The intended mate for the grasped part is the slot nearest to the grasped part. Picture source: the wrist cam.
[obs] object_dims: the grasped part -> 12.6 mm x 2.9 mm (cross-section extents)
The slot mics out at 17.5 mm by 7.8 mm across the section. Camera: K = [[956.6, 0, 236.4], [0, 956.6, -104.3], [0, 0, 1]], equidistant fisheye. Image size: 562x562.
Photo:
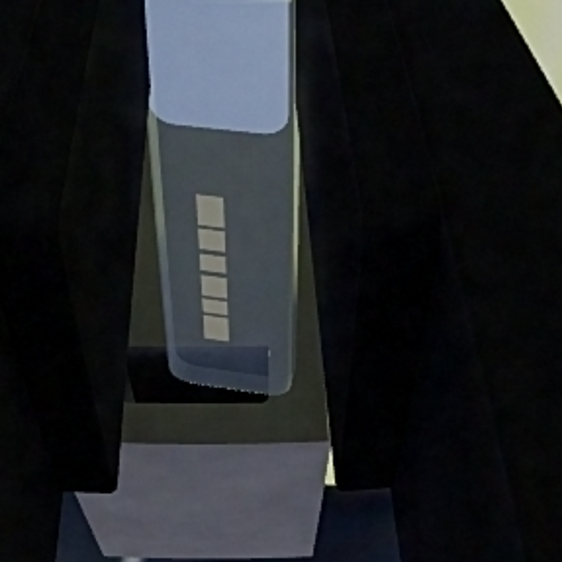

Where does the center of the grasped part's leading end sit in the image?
x=232, y=381

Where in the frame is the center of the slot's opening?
x=194, y=374

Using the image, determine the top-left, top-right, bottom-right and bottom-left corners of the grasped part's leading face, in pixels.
x=177, y=362, x=294, y=379, x=289, y=399, x=170, y=381

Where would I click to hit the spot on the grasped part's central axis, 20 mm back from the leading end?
x=226, y=234

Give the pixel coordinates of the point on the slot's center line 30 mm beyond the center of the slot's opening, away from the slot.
x=178, y=225

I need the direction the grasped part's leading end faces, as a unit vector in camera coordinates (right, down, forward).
[0.02, 0.95, 0.32]

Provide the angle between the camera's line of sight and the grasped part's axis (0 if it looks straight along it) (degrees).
43°

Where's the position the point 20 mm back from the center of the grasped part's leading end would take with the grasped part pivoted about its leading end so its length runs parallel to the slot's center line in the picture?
x=227, y=276

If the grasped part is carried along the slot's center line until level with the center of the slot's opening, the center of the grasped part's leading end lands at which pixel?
x=234, y=428

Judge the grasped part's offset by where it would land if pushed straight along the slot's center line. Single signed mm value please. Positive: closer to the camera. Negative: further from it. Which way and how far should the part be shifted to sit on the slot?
-7.5

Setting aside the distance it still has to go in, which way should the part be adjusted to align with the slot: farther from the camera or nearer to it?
Farther

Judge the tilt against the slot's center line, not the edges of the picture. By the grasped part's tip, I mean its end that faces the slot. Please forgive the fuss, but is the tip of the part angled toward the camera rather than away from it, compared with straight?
Yes

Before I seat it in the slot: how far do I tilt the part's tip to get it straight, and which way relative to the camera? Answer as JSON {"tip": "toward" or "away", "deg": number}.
{"tip": "away", "deg": 15}

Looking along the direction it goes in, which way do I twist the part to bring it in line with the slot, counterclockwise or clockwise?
Twist it 13° counterclockwise.

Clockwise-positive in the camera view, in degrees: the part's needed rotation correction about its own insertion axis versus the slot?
-13°

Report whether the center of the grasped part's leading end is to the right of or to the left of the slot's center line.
Right

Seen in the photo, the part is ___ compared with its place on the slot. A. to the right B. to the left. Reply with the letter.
A
